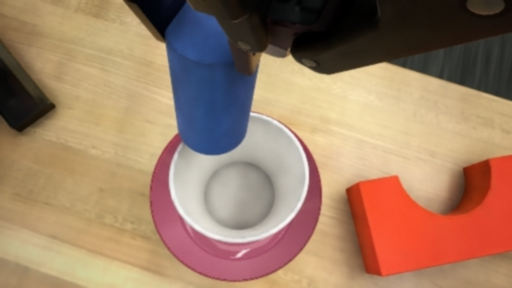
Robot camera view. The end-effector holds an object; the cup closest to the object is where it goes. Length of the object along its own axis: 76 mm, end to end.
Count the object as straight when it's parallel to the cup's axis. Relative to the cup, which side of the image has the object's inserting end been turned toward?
Left

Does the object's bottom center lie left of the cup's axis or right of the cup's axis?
left

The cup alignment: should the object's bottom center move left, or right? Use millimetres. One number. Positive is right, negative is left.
11.6

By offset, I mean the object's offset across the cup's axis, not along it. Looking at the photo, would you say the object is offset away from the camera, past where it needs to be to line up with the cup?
Yes

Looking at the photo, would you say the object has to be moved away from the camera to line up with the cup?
No

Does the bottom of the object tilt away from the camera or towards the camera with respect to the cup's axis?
towards

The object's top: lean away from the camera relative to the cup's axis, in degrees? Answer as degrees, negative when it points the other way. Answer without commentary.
11
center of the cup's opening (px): (239, 173)
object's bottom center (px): (212, 125)
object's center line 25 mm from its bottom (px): (214, 100)
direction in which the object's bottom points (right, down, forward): [-0.13, 0.47, 0.87]
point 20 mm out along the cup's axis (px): (239, 165)
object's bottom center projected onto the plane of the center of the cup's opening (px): (213, 129)
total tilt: 13°
